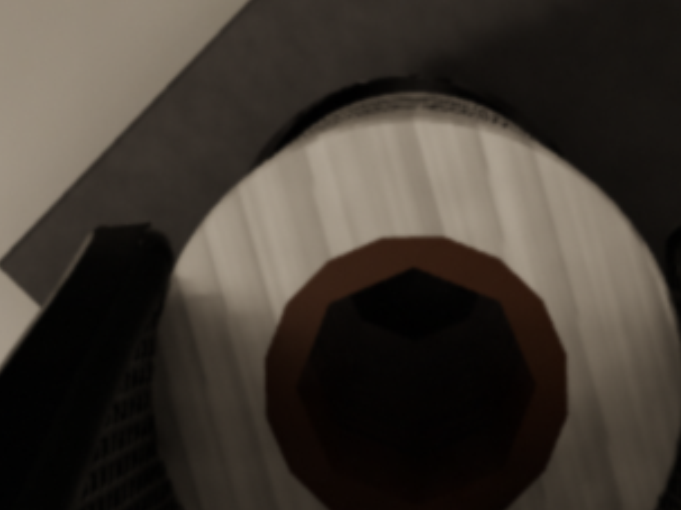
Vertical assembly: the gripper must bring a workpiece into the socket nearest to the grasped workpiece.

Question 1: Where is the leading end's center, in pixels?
(414, 264)
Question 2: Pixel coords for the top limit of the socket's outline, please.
(410, 75)
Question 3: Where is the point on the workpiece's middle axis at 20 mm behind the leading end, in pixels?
(414, 305)
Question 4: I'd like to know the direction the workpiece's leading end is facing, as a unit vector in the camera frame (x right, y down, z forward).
[0.03, -0.03, 1.00]
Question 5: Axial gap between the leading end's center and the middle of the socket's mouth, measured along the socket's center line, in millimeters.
Can't tell exactly from nearly end-on: about 0 to 11 mm. A side view would settle it.
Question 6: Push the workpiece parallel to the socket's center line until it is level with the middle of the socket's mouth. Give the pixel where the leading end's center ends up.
(412, 255)
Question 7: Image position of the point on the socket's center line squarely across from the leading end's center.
(412, 269)
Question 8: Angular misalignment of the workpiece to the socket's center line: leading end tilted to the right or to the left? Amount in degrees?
1° right
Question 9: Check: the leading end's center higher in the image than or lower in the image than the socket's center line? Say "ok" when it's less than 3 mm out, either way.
ok
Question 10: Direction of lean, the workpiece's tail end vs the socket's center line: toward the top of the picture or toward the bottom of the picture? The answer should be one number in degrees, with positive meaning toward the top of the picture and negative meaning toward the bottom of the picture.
-2
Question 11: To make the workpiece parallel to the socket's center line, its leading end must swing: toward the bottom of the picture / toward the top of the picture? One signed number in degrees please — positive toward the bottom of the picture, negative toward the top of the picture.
2
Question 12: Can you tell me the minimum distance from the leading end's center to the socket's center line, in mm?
0.5
